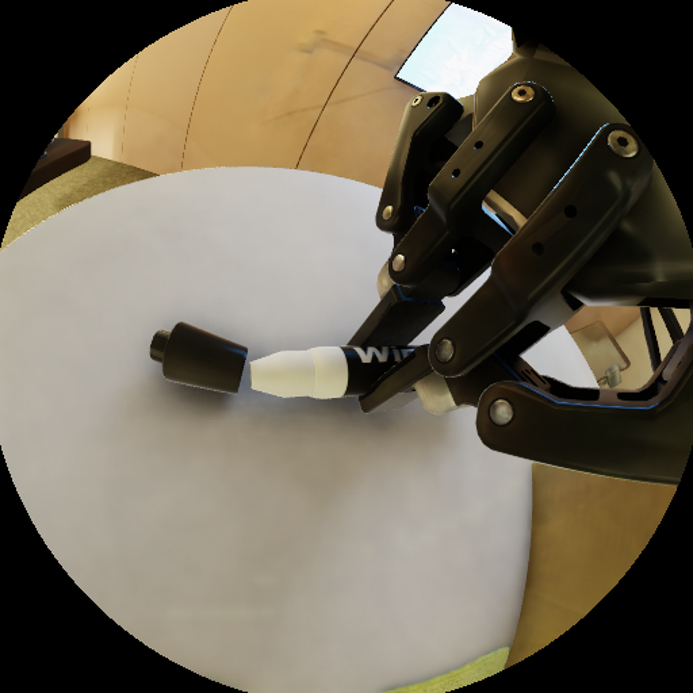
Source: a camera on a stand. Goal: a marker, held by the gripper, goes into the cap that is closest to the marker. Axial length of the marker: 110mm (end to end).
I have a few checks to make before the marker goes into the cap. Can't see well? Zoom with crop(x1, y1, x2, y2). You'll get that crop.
crop(190, 300, 380, 490)
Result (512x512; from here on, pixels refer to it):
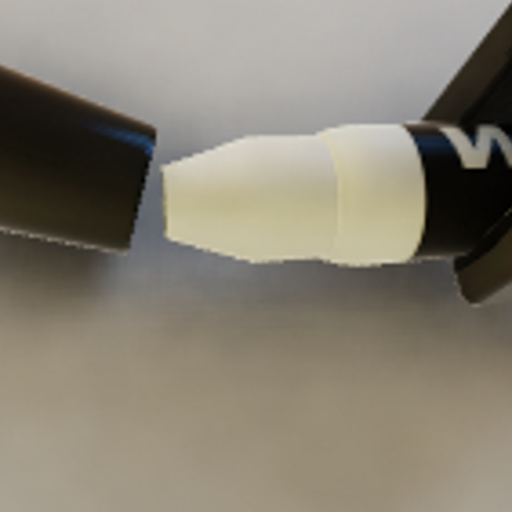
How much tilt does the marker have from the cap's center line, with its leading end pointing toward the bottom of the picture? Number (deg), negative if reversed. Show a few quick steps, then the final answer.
Leading end at (163, 202)
30 mm back along its center line: (405, 193)
If it were straight, that would be at (404, 261)
The difference has a component of 67.7 px toward the top of the picture
At about 8.01 px/mm, that's 67.7 / 8.01 = 8.5 mm
Its rear end leans asin(8.5 / 30) = 16° that way, so its leading end points toward the bottom of the picture
Answer: 16
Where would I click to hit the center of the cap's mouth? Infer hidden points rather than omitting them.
(139, 190)
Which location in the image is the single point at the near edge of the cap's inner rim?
(138, 189)
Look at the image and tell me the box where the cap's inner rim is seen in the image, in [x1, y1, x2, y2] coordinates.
[124, 129, 155, 250]
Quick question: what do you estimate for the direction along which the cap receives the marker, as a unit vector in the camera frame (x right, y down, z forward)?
[-0.90, -0.27, -0.35]
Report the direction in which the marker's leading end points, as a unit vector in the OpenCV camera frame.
[-0.90, 0.00, -0.43]
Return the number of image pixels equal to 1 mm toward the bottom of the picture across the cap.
8.6
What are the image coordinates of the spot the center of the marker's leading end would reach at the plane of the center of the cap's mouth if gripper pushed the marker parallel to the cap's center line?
(137, 195)
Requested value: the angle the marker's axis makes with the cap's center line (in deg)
17°
